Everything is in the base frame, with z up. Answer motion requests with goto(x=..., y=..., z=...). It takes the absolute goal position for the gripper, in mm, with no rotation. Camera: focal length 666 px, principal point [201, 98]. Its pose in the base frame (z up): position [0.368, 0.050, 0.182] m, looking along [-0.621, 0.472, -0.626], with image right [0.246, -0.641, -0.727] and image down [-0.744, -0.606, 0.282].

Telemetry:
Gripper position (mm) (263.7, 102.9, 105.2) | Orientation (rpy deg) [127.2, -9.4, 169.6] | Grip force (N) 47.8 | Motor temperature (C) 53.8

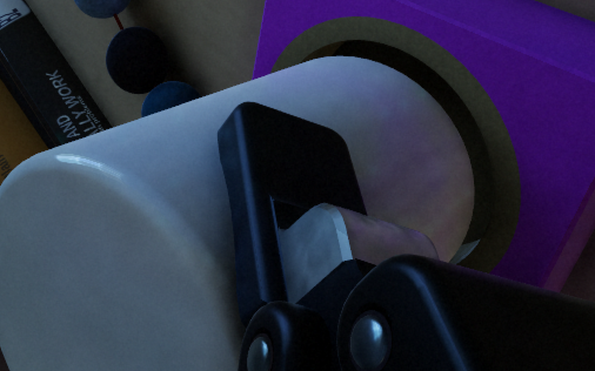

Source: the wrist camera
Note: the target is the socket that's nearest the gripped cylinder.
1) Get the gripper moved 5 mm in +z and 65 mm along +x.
goto(x=328.7, y=102.9, z=110.2)
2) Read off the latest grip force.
47.8 N
